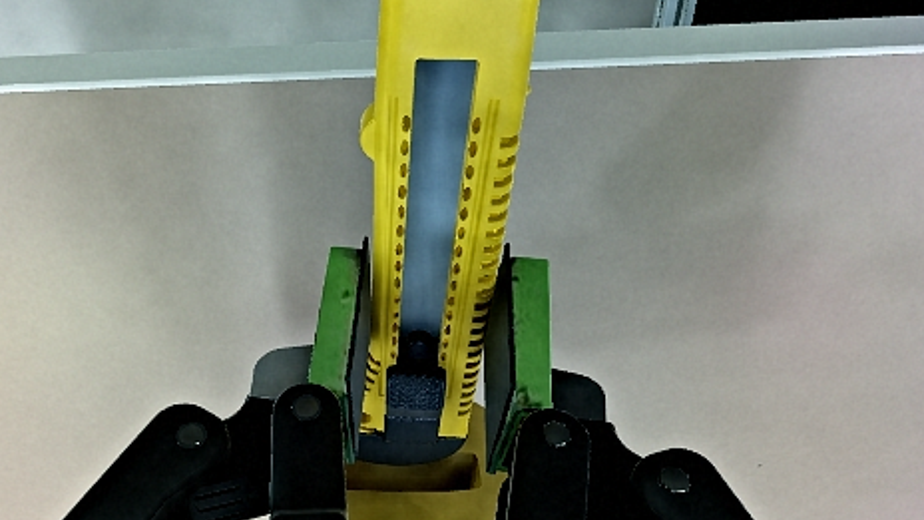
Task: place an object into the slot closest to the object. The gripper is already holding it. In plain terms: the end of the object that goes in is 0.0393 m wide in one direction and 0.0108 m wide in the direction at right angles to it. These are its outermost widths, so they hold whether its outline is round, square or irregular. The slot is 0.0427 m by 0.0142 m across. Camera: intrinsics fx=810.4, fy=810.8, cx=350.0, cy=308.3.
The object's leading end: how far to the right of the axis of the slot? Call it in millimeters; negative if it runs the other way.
-3.8

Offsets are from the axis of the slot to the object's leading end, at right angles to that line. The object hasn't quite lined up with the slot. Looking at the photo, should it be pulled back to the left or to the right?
It should be pulled back to the right.

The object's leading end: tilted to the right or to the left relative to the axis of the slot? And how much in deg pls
0°

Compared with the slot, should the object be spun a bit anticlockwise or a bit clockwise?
anticlockwise

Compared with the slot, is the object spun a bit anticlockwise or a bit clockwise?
clockwise

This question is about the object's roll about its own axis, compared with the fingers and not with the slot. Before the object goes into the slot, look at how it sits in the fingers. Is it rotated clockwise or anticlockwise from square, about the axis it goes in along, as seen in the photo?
It's rotated anticlockwise from square.

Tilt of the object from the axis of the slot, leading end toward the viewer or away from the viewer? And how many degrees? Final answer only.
14° away

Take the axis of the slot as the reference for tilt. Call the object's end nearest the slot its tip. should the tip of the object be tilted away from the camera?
no
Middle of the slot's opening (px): [404, 471]
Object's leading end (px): [391, 451]
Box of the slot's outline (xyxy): [329, 452, 482, 492]
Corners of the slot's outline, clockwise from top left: [330, 453], [476, 452], [482, 491], [329, 492]
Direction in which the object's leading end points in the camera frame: [0.03, 0.60, 0.80]
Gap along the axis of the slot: 6.6 mm
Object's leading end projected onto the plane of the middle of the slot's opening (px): [391, 467]
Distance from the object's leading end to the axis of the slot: 4.1 mm
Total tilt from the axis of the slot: 14°
